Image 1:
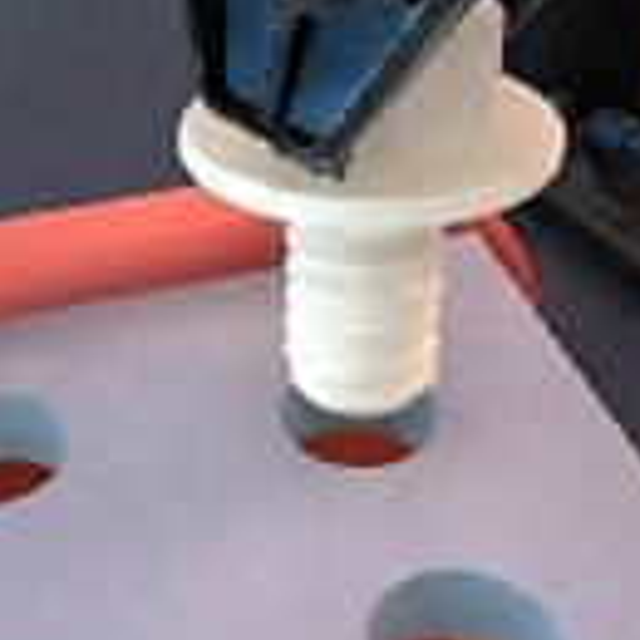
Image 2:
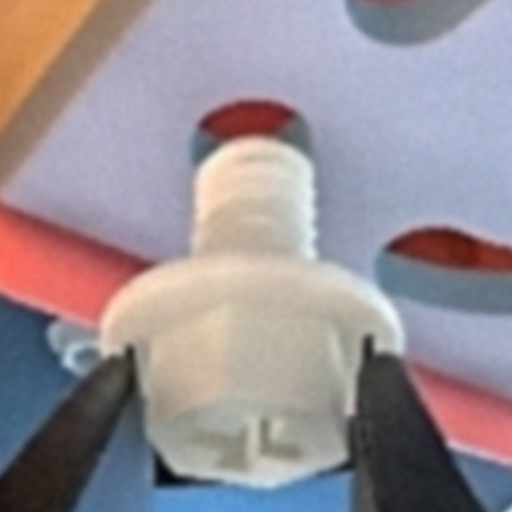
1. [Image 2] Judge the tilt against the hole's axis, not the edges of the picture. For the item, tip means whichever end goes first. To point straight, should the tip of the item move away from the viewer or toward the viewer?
away
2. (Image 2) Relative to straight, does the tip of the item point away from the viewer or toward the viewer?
toward
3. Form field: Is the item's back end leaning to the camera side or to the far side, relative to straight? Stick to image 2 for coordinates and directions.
The back end leans 3.2° to the far side.
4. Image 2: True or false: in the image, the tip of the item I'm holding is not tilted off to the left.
True
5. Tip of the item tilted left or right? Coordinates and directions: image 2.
Right
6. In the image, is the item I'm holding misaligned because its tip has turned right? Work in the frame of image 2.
Yes
